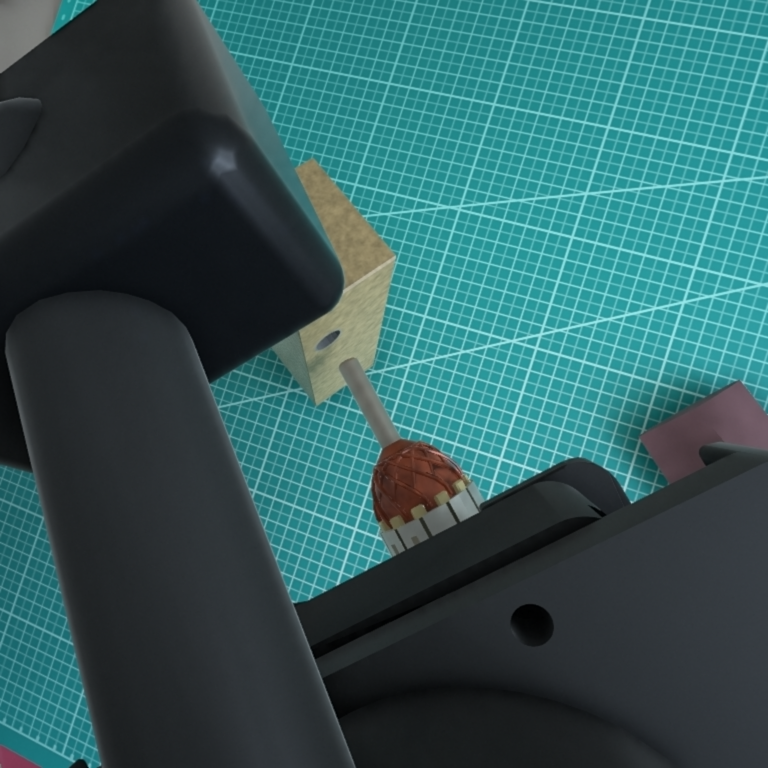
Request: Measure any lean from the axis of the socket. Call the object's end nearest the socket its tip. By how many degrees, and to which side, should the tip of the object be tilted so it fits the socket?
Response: 9° to the left
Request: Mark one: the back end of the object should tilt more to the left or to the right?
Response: right
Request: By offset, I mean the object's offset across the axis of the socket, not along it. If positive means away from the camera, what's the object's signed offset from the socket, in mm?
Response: +3.9 mm
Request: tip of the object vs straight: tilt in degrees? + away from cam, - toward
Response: -2°
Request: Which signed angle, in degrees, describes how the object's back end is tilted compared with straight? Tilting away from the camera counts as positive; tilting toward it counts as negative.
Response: +2°
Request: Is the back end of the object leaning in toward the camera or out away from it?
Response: away
